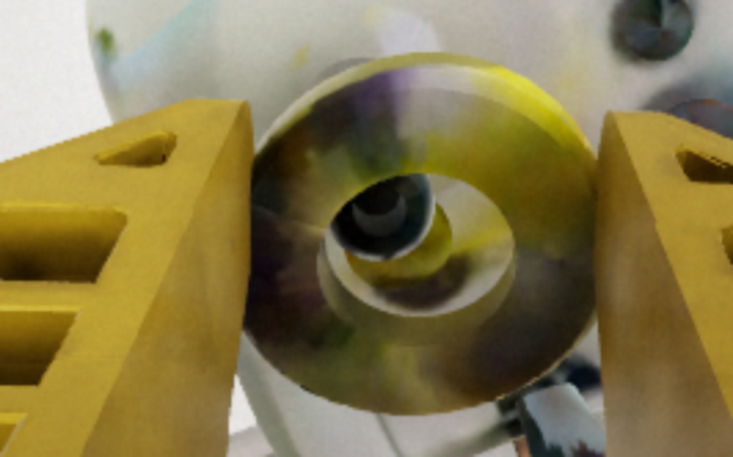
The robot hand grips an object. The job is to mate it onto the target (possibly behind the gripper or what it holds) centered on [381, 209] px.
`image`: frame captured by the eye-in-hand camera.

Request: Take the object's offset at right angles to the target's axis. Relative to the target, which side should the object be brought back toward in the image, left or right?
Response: Left

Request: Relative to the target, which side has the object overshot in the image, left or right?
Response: Right

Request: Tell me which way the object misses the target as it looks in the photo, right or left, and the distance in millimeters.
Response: Right, 2.6 millimeters

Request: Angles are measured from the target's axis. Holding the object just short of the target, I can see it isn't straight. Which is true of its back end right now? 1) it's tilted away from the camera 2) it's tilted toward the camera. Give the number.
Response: 1

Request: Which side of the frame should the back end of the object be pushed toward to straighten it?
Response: Right
